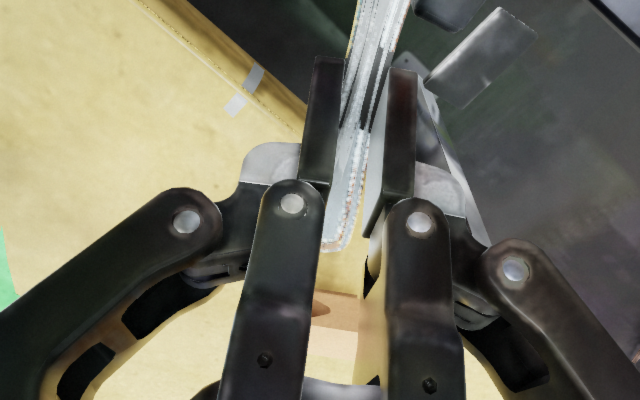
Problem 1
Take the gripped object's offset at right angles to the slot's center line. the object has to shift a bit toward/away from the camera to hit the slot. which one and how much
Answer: toward, 7 mm
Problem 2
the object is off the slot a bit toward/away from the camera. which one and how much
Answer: away, 7 mm
